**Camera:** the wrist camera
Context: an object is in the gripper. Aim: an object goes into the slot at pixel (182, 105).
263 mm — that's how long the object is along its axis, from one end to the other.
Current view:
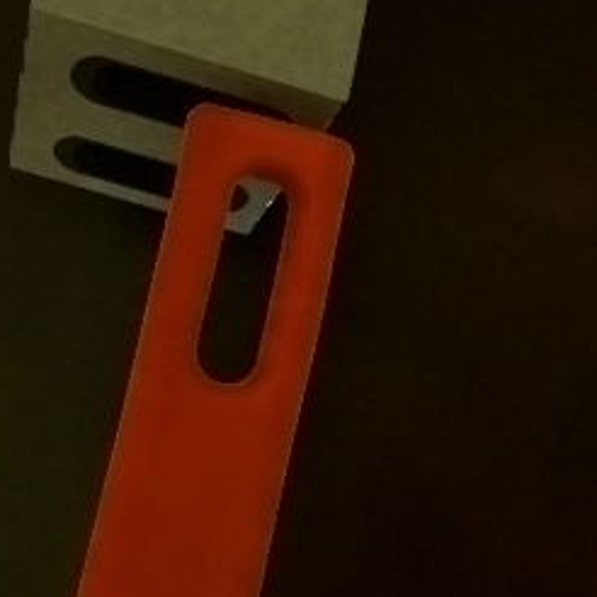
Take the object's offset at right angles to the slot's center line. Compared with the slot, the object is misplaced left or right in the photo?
Right
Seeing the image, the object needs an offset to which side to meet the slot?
The left
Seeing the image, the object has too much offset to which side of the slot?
The right
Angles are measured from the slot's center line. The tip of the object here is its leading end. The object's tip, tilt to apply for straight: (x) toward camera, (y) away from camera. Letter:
y
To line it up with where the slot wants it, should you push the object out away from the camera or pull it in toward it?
Push out
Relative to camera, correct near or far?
Far
